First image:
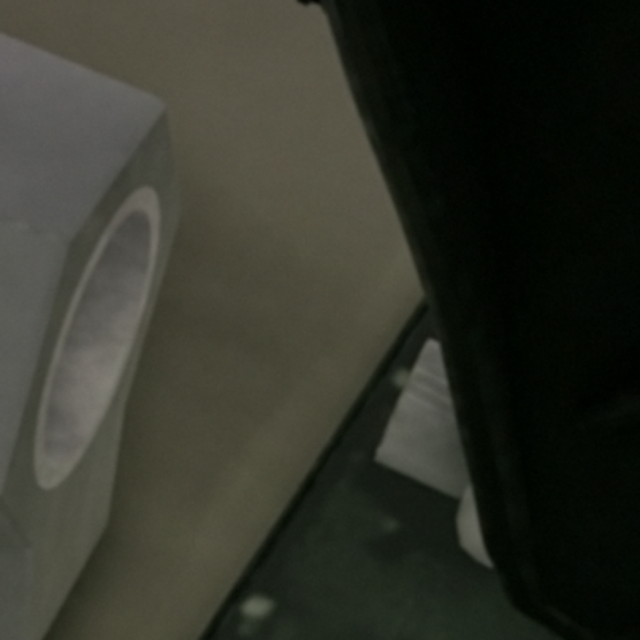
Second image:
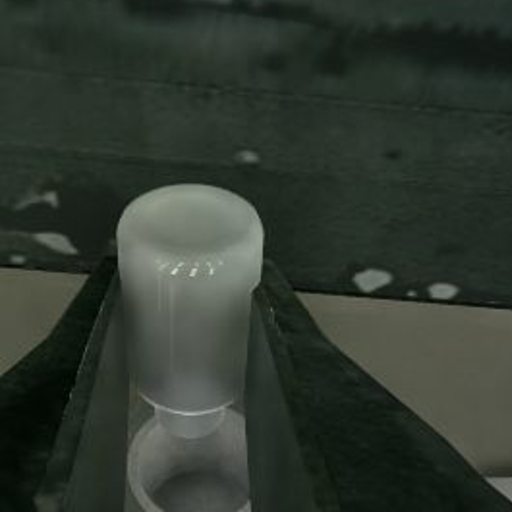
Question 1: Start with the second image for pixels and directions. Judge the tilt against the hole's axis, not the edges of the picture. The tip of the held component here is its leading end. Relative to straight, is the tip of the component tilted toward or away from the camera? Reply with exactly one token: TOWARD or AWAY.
TOWARD
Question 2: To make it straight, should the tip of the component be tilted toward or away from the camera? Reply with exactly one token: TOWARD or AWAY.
AWAY
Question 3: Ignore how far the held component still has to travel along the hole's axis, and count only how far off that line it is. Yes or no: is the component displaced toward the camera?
Yes
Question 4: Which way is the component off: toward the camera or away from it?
Toward the camera, 5 mm.
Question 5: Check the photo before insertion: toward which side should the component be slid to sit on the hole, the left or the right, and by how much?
The right, 2 mm
